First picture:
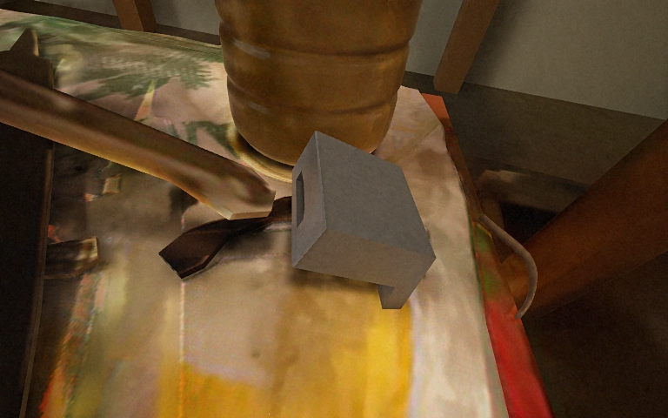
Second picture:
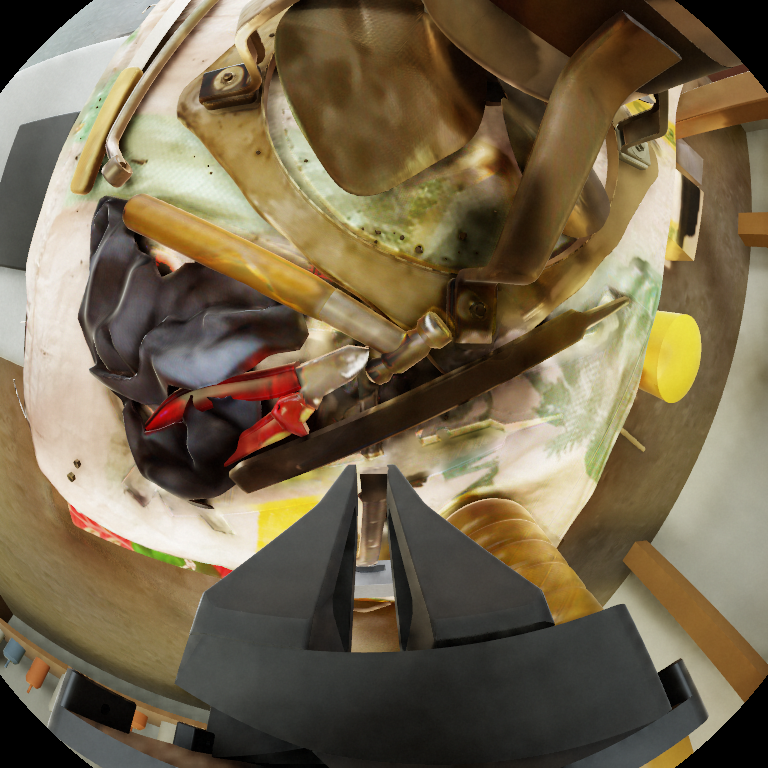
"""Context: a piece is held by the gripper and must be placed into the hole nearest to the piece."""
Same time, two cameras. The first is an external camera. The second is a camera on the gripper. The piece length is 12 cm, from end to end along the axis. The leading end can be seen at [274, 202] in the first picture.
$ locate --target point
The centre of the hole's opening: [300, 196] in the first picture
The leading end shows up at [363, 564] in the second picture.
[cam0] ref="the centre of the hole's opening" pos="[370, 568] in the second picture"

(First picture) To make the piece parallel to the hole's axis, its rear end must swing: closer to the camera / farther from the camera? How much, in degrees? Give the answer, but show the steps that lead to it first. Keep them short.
If it were straight, the piece would be seen about 76° from end-on
It's seen about 72° from end-on
Its rear end leans 76 - 72 = 4° closer to the camera, so its leading end points farther from the camera
=> farther, 4 deg
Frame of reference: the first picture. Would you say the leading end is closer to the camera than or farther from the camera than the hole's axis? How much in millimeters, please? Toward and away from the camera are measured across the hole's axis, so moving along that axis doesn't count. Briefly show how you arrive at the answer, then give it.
The first picture: leading end at [274, 202], hole at [300, 196]
The second picture: leading end at [363, 564], hole at [370, 568]
Let g be the gap along the axis, d the offset away from the first picture's camera, and s the offset downward in the first picture
s ≈ 3.7 mm
In the first picture it looks 6.0 mm out along the axis: 0.95 g + 0.31 d - 0.01 s = 6.0
In the second picture it looks 2.0 mm out along the axis: 0.34 g + 0.77 d + 0.54 s = 2.0
Solving: g = 7.4 mm, d = -3.3 mm
=> closer, 3.3 mm
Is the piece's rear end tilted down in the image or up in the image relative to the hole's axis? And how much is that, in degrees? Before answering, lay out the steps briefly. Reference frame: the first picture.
Leading end at [274, 202]
30 mm back along its center line: [143, 156]
If it were straight, that would be at [142, 164]
The difference has a component of 8.2 px up in the image
At about 4.69 px/mm, that's 8.2 / 4.69 = 1.7 mm
Its rear end leans asin(1.7 / 30) = 3° that way, so its leading end points down in the image
=> up, 3 deg
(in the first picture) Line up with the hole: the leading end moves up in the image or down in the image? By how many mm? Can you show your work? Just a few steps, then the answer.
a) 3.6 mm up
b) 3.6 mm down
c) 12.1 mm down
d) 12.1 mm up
Leading end at [274, 202], hole at [300, 196]
Gap along the axis ≈ 7.3 mm
Pushed straight in, it lands at [299, 210]
Its miss has a component of 13.1 px down in the image
Scale that way ≈ 3.59 px/mm
Offset = 13.1 / 3.59 = 3.6 mm
=> a
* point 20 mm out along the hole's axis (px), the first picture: [227, 174]
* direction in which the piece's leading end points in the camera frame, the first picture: [0.81, 0.31, 0.50]
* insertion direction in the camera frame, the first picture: [0.86, 0.27, 0.43]
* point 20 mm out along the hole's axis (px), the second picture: [372, 558]
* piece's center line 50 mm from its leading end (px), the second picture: [364, 540]
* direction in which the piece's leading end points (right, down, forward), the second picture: [-0.06, 0.72, 0.69]
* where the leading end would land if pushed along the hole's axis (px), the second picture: [363, 568]
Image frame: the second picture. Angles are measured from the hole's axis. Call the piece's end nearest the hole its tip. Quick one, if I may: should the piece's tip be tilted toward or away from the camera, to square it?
Toward
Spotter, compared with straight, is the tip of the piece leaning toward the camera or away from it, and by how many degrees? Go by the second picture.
Away from the camera, 6°
